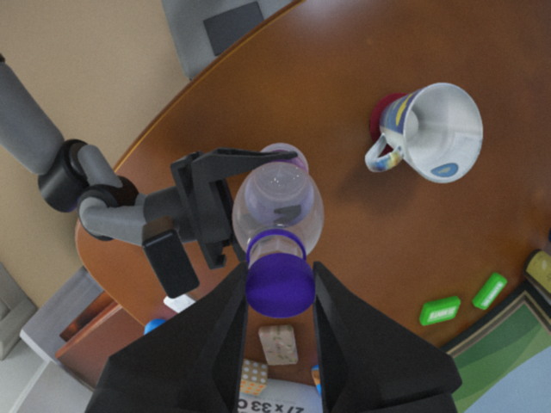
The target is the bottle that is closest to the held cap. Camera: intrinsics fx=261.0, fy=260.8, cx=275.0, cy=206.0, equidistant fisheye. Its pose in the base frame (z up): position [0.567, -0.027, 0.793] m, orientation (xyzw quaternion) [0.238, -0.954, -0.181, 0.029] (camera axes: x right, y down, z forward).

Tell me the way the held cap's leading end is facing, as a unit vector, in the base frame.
[0.05, -0.06, -1.00]
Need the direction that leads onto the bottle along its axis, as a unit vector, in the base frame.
[0.00, 0.00, -1.00]
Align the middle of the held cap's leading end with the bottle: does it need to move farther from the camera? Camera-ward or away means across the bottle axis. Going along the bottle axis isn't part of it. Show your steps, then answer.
Leading end at (280,279), bottle at (275,270)
Gap along the axis ≈ 2.6 mm
Pushed straight on, it lands at (280,275)
Its miss has a component of 4.7 px farther from the camera
Scale that way ≈ 1.78 px/mm
Offset = 4.7 / 1.78 = 2.6 mm
Answer: no
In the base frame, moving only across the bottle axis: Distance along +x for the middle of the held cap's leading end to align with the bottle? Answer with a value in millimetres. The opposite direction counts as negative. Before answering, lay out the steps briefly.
Move right ≈ -2.3 mm, along [-0.90, -0.44, 0.00]
Move farther from the camera ≈ -2.7 mm, along [-0.44, 0.90, 0.00]
x: -2.3 × -0.9 + -2.7 × -0.44 = 3.3 mm
Answer: 3.3
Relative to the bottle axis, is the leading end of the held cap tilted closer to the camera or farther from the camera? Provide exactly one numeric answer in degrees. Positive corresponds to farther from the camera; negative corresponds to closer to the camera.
-4
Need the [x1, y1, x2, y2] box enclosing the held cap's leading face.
[247, 252, 313, 301]
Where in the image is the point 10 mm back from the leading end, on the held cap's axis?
(280,294)
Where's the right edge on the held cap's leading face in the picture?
(313,279)
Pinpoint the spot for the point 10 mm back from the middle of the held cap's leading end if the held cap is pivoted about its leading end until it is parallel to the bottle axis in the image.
(280,293)
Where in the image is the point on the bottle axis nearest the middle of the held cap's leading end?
(275,274)
